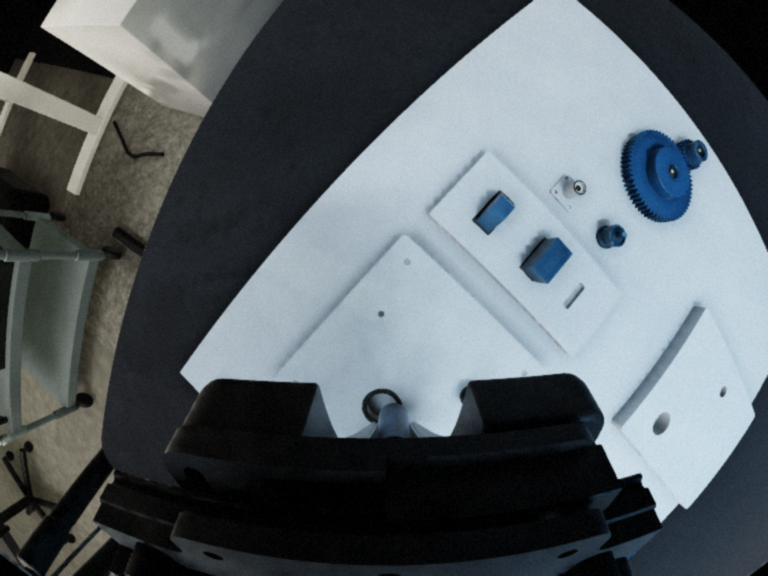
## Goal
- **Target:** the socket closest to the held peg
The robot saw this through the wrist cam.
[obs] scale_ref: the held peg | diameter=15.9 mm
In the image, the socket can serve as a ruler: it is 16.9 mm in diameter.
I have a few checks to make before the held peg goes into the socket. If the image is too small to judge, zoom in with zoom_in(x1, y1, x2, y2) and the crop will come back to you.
zoom_in(360, 370, 460, 470)
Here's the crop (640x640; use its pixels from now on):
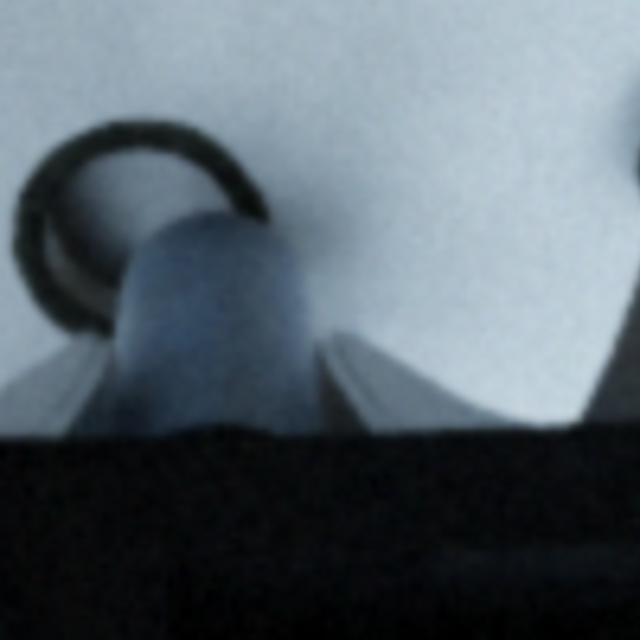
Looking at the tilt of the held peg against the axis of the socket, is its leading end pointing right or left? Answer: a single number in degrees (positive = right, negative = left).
0
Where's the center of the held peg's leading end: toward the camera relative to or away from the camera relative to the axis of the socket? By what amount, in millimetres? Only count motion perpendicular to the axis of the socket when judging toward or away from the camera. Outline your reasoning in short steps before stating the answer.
Leading end at (215, 298), socket at (141, 241)
Gap along the axis ≈ 3.9 mm
Pushed straight in, it lands at (215, 280)
Its miss has a component of 35.6 px away from the camera
Scale that way ≈ 10.5 px/mm
Offset = 35.6 / 10.5 = 3.4 mm
Answer: away, 3.4 mm
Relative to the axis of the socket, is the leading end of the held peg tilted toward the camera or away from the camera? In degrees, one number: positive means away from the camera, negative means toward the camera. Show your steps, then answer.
If it were straight, the held peg would be seen about 24° from end-on
It's seen about 19° from end-on
Its rear end leans 24 - 19 = 5° toward the camera, so its leading end points away from the camera
Answer: 5
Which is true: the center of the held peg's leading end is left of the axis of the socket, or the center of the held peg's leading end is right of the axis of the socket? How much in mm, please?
right, 6.5 mm
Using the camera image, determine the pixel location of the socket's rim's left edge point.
(41, 236)
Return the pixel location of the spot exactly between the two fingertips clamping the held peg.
(207, 379)
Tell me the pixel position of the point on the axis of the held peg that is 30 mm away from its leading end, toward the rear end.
(217, 428)
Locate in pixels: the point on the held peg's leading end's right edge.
(310, 301)
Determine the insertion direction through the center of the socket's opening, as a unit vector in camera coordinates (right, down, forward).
[0.03, -0.06, 1.00]
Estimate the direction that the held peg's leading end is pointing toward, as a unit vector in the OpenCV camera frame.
[0.02, 0.04, 1.00]
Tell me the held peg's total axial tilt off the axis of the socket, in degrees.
6°
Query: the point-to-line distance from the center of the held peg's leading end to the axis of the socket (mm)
7.3 mm
